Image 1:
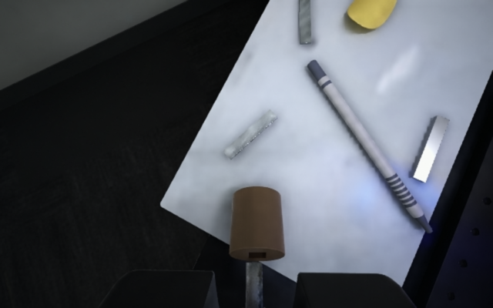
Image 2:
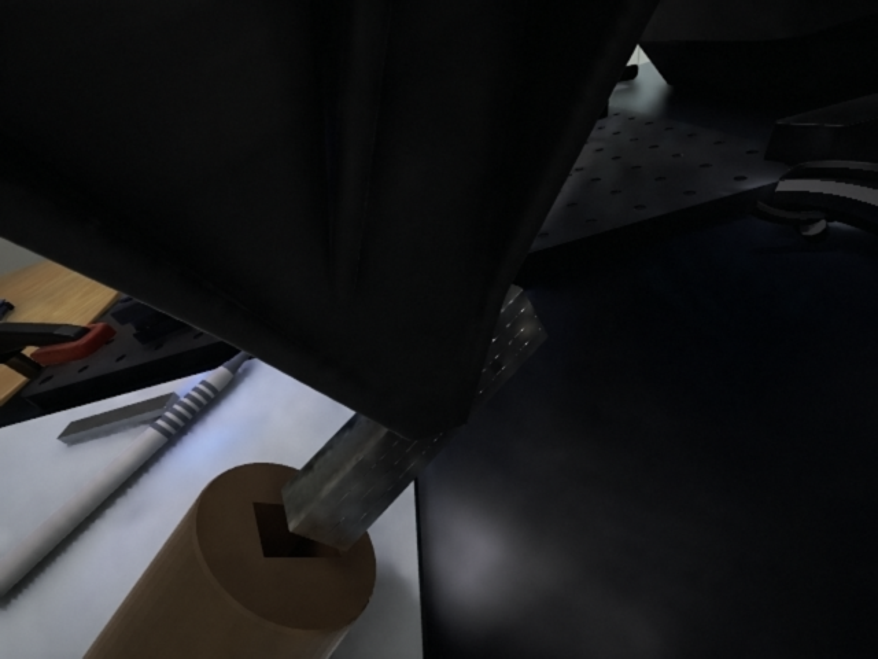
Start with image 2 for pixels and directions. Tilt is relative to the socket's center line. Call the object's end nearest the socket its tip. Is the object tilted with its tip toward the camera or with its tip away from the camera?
It's tilted 7.5° with its tip toward the camera.
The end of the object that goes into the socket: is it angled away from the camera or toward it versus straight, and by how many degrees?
Toward the camera, 7.5°
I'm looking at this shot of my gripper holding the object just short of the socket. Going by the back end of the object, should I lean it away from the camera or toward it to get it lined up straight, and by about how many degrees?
Toward the camera, 7.5°
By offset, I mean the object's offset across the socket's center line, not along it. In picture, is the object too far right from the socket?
Yes
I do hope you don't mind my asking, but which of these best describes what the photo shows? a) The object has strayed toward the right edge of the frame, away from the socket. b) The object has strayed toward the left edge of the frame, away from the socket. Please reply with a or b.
a
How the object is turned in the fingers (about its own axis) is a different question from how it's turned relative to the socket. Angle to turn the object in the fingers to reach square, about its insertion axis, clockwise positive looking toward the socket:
-2.5°
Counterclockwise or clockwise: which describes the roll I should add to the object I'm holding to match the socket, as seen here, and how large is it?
Counterclockwise, 4.5°.
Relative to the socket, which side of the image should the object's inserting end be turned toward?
Right
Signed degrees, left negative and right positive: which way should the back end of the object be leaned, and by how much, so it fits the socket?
-8.2°
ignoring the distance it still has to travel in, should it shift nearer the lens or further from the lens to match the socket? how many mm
further from the lens, 2 mm
